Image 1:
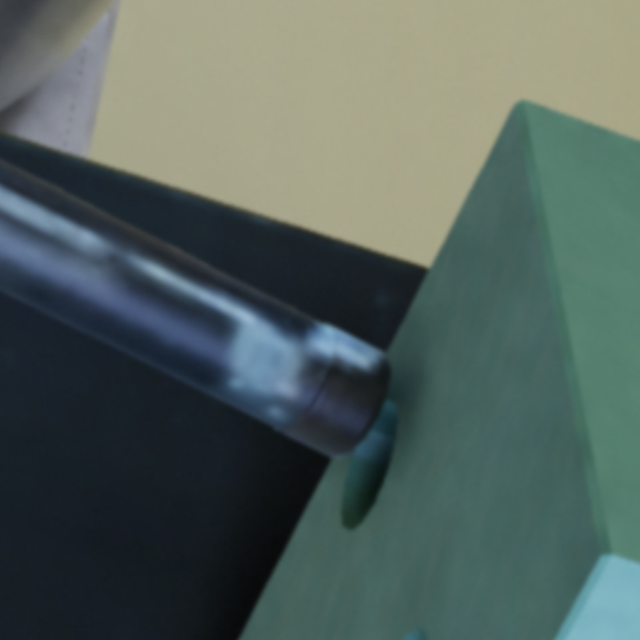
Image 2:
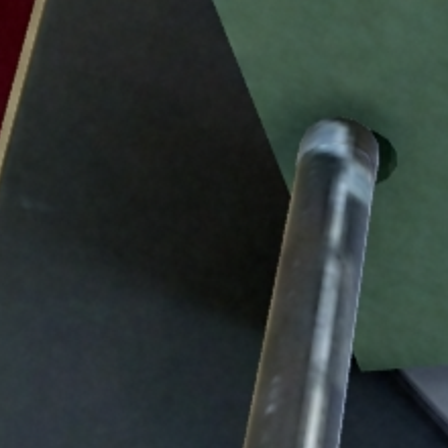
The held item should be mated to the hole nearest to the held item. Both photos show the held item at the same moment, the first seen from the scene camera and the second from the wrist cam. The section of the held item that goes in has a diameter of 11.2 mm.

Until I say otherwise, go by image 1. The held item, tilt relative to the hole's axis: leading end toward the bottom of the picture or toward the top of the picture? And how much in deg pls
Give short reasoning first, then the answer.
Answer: Leading end at (361, 406)
30 mm back along its center line: (89, 269)
If it were straight, that would be at (62, 305)
The difference has a component of 42.7 px toward the top of the picture
At about 10.98 px/mm, that's 42.7 / 10.98 = 3.9 mm
Its tail end leans asin(3.9 / 30) = 7° that way, so its leading end points toward the bottom of the picture
Answer: 7° down

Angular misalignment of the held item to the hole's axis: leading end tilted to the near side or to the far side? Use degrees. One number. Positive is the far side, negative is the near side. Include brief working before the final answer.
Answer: If it were straight, the held item would be seen about 74° from end-on
It's seen about 67° from end-on
Its tail end leans 74 - 67 = 7° to the near side, so its leading end points to the far side
Answer: +7

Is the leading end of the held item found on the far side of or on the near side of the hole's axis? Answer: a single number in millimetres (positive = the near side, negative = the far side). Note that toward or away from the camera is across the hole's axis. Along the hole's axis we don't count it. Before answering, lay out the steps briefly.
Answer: Image 1: leading end at (361, 406), hole at (369, 465)
Image 2: leading end at (340, 146), hole at (352, 157)
Let g be the gap along the axis, d the offset away from image 1's camera, and s the offset downward in image 1
s ≈ -5.0 mm
In image 1 it looks 2.4 mm out along the axis: 0.96 g + 0.28 d = 2.4
In image 2 it looks -1.9 mm across the axis (right is positive): -0.66 d + 0.75 s = -1.9
Solving: g = 3.3 mm, d = -2.8 mm
Answer: +2.8
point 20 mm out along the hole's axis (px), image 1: (172, 399)
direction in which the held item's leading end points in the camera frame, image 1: [0.82, 0.44, 0.37]
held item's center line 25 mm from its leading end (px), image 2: (322, 258)
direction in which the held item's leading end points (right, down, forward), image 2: [0.12, -0.60, 0.79]
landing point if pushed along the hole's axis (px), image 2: (342, 129)
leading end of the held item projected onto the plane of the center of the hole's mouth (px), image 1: (393, 417)
